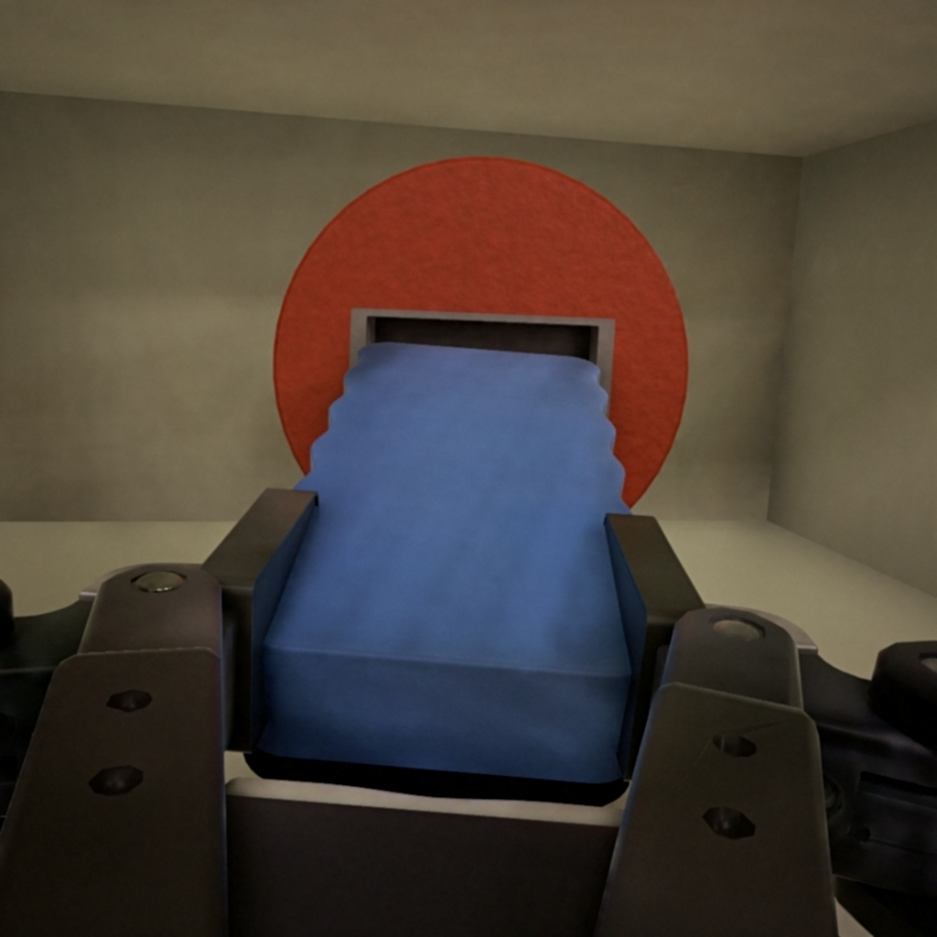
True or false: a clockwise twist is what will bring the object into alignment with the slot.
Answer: False
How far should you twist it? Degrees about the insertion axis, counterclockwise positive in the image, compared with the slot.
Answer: +2
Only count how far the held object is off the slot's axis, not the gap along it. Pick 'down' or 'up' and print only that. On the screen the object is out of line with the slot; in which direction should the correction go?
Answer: up
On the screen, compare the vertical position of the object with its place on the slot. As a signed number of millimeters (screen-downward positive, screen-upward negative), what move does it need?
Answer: -4 mm
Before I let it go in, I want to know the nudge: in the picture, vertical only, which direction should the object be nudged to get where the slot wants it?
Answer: Up
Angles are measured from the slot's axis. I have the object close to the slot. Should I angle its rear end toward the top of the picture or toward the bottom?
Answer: Top
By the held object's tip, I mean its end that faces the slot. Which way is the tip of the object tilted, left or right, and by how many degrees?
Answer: Right, 2 degrees
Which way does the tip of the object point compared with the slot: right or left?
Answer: Right
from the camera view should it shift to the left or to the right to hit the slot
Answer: to the right
